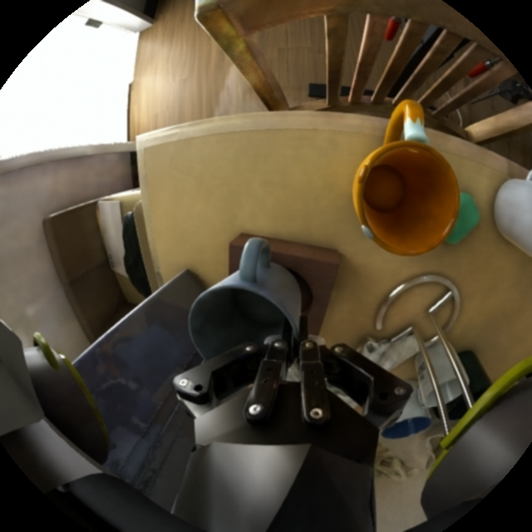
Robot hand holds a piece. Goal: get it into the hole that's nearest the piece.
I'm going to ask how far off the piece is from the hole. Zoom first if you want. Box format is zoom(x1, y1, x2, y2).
zoom(190, 190, 380, 380)
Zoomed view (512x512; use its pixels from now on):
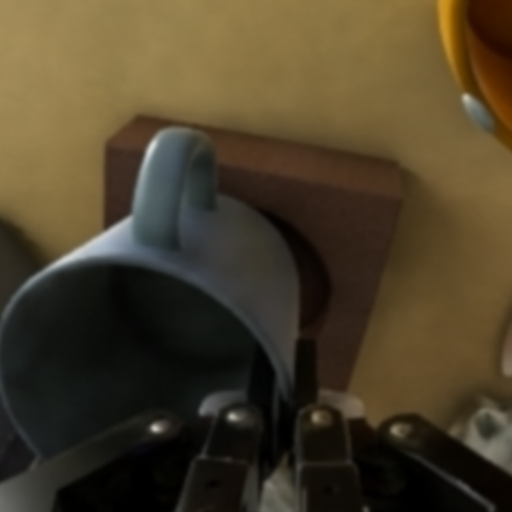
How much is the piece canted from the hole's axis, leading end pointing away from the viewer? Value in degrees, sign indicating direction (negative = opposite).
10
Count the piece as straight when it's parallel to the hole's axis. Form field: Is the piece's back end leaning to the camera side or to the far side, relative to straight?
The back end leans 10° to the camera side.
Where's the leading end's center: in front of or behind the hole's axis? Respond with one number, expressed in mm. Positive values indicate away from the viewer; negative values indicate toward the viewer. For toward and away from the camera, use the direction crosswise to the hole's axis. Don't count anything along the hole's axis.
-6.7
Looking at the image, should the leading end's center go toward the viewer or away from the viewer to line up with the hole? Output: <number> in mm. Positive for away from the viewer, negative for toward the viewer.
6.7
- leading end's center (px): [203, 283]
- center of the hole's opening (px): [231, 292]
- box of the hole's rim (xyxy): [137, 202, 331, 367]
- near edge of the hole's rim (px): [267, 210]
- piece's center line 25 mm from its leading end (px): [188, 309]
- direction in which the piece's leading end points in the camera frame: [0.22, -0.26, 0.94]
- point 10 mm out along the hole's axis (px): [226, 305]
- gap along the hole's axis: 11.7 mm
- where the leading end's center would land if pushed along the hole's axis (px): [209, 268]
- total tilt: 10°
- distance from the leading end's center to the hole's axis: 14.2 mm
